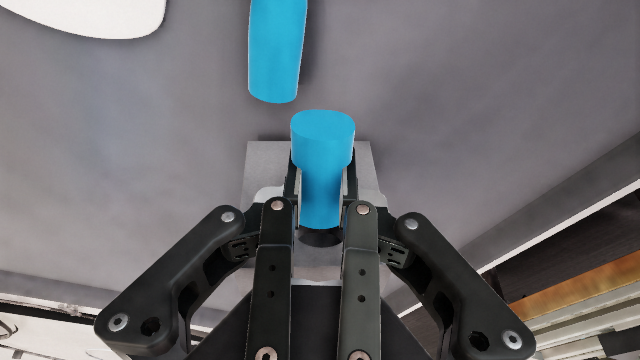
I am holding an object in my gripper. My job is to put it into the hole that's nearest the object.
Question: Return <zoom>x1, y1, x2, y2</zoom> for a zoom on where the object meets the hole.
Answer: <zoom>240, 50, 450, 260</zoom>
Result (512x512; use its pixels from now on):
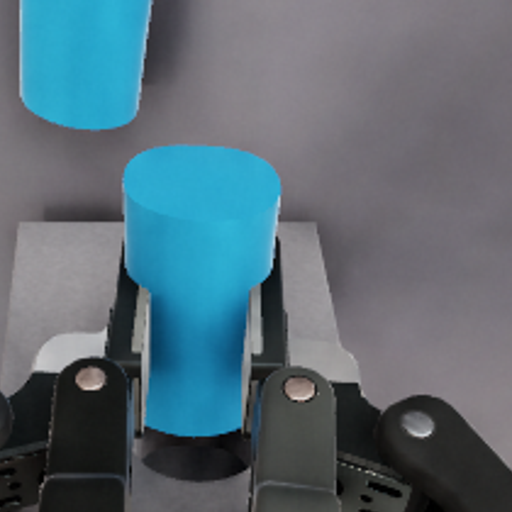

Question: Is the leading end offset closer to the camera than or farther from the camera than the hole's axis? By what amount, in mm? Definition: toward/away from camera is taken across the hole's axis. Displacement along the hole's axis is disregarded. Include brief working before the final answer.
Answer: Leading end at (192, 394), hole at (197, 434)
Gap along the axis ≈ 11.6 mm
Pushed straight in, it lands at (190, 422)
Its miss has a component of 11.5 px farther from the camera
Scale that way ≈ 3.63 px/mm
Offset = 11.5 / 3.63 = 3.2 mm
Final answer: 3.2 mm farther

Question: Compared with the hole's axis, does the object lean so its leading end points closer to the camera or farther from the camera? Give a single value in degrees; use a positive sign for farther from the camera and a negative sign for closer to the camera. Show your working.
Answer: If it were straight, the object would be seen about 35° from end-on
It's seen about 41° from end-on
Its rear end leans 41 - 35 = 6° farther from the camera, so its leading end points closer to the camera
Final answer: -6

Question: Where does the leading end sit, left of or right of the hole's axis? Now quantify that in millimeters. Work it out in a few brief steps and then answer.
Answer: Leading end at (192, 394), hole at (197, 434)
Gap along the axis ≈ 11.6 mm
Pushed straight in, it lands at (190, 422)
Its miss has a component of 8.4 px left
Scale that way ≈ 4.27 px/mm
Offset = 8.4 / 4.27 = 2.0 mm
Final answer: 2.0 mm left

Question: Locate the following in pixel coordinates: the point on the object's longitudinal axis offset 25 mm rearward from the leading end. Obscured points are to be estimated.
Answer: (199, 313)

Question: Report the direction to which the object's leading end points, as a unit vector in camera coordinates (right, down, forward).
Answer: [-0.06, 0.72, 0.69]

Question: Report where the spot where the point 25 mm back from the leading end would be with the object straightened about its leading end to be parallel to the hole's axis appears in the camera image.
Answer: (198, 323)

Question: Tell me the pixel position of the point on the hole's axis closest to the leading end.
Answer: (200, 406)
